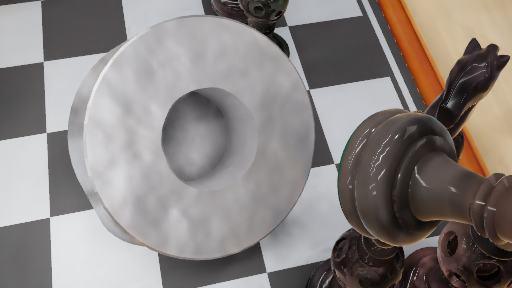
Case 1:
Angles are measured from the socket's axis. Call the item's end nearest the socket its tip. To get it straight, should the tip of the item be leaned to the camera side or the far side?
Lean it 9° to the far side.
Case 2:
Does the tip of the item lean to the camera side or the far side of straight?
It leans to the camera side, by 9°.
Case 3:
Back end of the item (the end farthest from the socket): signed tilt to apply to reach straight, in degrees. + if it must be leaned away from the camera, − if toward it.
-9°
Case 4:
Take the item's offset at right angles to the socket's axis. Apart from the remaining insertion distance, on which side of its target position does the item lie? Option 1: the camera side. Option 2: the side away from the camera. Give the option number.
2
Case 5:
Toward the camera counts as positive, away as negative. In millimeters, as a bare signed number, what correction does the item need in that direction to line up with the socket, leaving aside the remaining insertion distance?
19
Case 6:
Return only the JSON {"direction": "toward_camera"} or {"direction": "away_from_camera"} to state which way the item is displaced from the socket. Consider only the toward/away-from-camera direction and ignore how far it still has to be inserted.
{"direction": "away_from_camera"}
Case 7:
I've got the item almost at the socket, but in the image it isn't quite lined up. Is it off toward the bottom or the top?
bottom
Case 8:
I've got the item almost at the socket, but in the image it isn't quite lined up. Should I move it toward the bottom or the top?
top
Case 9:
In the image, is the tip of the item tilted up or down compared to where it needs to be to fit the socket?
up
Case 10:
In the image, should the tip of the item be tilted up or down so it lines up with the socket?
down
